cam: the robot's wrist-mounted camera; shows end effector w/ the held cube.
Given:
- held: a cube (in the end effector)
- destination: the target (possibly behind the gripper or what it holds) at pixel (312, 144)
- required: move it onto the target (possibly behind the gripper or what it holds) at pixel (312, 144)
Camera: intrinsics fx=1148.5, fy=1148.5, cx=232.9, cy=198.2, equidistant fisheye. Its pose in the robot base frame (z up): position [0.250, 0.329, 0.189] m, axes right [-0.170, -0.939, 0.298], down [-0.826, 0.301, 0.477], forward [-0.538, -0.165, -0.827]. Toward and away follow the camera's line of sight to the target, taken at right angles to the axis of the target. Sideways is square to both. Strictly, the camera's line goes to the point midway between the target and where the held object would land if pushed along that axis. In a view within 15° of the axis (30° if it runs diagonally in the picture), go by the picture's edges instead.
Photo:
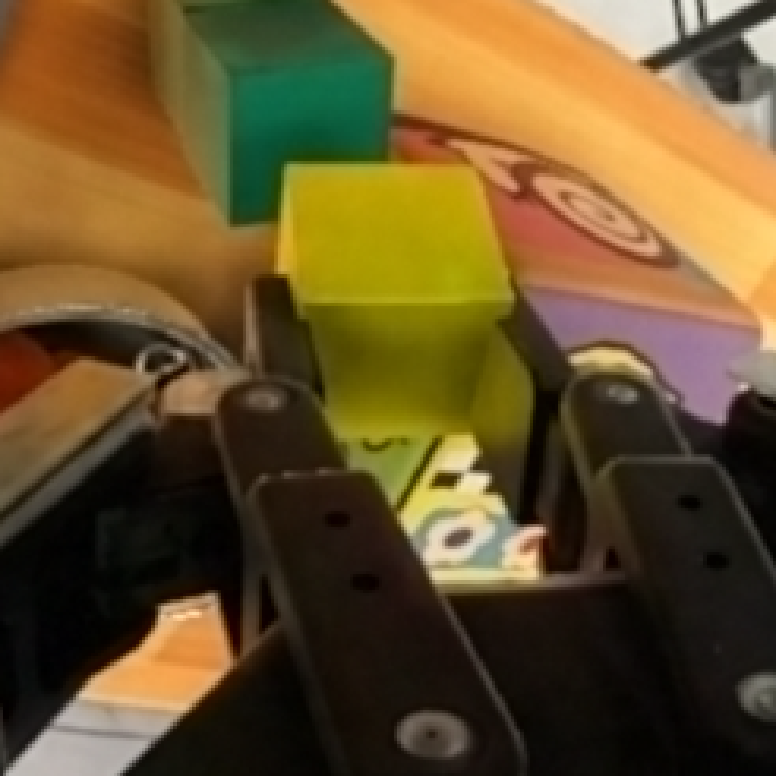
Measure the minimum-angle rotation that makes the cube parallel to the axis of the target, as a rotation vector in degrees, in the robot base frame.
[17, 8, 0]

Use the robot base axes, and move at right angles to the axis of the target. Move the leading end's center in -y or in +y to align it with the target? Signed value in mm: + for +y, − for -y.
1.1

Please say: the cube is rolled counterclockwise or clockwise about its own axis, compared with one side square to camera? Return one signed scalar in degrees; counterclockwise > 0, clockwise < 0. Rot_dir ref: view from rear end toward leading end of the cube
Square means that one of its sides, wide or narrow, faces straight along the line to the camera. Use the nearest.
-14

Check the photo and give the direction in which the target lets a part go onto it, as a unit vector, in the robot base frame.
[0.00, 0.00, -1.00]

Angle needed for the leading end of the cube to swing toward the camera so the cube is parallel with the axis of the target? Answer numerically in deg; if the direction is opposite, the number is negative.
0

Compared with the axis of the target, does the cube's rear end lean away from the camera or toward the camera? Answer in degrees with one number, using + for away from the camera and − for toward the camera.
0

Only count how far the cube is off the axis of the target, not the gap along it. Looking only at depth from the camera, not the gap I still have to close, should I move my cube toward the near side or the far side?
Toward the near side.

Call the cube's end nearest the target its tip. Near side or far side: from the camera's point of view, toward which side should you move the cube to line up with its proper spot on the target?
Near side

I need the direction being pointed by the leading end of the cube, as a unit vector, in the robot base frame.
[0.14, -0.29, -0.95]

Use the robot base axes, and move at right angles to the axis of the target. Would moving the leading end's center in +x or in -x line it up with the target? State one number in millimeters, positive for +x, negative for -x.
7.2

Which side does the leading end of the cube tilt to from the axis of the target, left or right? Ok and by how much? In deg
Right, 19°

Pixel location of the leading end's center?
(370, 237)

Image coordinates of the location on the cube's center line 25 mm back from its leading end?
(391, 357)

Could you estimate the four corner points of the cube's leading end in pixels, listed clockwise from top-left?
(286, 163), (475, 165), (444, 302), (273, 302)

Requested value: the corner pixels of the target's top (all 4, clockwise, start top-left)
(229, 74), (399, 55), (386, 207), (227, 231)

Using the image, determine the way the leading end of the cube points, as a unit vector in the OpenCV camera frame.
[-0.03, -0.66, 0.75]

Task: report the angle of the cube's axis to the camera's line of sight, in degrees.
44°

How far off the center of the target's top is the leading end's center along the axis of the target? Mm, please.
20.1 mm

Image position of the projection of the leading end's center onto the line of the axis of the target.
(359, 201)

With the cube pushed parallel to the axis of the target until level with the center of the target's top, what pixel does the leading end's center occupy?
(324, 178)

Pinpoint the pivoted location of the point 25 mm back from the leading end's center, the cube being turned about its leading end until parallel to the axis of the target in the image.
(439, 326)
